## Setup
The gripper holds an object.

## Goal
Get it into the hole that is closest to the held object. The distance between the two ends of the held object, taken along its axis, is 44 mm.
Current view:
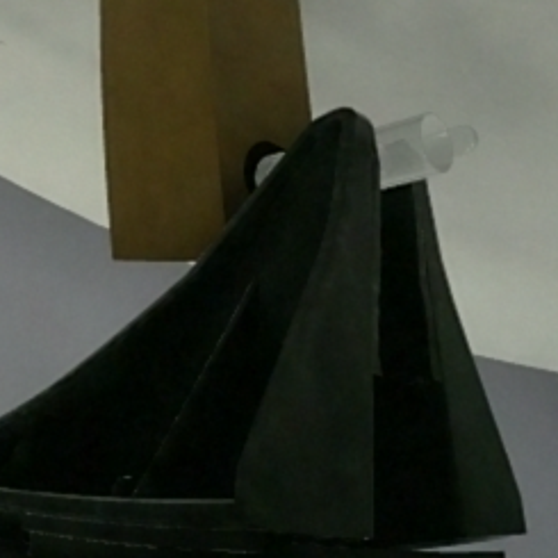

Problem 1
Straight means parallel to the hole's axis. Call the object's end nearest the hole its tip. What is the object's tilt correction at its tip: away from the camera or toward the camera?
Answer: The tip needs 3.1° away from the camera.
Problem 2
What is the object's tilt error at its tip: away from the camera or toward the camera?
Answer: The tip is off by 3.1° toward the camera.
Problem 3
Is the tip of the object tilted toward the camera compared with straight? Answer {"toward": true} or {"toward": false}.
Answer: {"toward": true}
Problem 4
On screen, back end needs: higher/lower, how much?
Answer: Lower, 3.8°
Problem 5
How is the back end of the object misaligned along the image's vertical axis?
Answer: Tilted up
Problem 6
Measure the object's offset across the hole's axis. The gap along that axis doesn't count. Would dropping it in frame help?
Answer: No
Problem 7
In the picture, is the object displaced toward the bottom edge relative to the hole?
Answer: Yes
